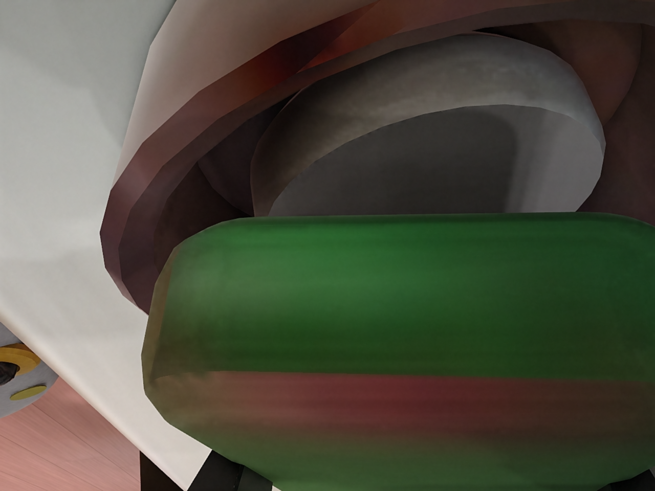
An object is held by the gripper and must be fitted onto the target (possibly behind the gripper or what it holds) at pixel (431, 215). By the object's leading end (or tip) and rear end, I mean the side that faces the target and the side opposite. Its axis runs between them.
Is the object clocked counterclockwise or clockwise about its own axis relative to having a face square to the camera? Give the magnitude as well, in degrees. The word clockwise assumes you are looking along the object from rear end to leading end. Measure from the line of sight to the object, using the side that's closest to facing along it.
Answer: counterclockwise, 1°

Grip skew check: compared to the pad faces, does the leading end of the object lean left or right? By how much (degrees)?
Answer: 0°

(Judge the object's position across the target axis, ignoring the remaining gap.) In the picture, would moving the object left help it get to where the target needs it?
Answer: No

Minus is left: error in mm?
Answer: -5.6 mm

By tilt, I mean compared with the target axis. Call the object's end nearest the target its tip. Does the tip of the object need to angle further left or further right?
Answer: Further left

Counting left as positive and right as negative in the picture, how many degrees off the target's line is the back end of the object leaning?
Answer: 13°
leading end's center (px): (423, 356)
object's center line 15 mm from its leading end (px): (423, 482)
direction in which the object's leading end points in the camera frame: [0.06, -0.89, 0.45]
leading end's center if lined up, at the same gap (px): (467, 346)
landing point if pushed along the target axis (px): (392, 225)
